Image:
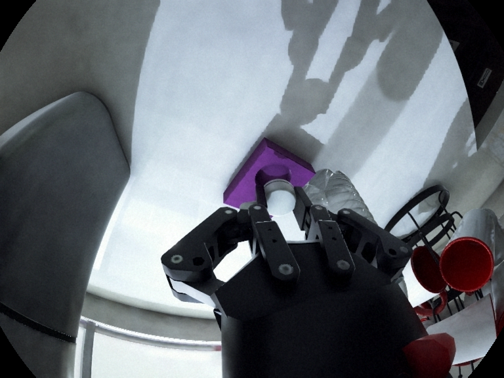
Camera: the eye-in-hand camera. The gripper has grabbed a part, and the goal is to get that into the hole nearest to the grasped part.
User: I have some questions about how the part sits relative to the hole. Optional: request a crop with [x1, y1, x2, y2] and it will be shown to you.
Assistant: [230, 120, 330, 220]
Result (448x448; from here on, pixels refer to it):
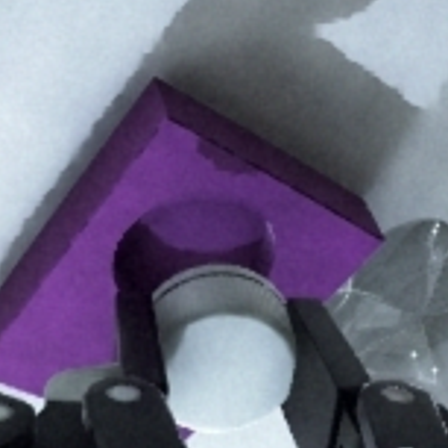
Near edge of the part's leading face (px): (197, 266)
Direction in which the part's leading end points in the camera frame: [0.00, -0.54, 0.84]
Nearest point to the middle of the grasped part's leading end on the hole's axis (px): (214, 331)
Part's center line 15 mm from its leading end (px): (222, 375)
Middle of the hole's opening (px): (195, 262)
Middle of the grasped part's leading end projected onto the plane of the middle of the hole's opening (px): (194, 260)

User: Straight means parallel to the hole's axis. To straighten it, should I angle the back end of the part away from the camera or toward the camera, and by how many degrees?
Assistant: Away from the camera, 11 degrees

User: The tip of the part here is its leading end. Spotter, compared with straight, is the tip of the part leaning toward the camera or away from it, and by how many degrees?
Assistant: Away from the camera, 11°

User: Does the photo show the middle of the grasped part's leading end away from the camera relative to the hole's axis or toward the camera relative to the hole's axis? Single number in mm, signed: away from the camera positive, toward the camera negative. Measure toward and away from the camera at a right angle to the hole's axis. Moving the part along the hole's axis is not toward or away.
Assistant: 0

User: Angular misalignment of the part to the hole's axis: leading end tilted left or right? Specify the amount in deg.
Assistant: Right, 3°

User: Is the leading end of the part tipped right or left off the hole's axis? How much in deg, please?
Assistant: Right, 3°
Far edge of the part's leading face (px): (229, 388)
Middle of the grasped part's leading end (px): (214, 330)
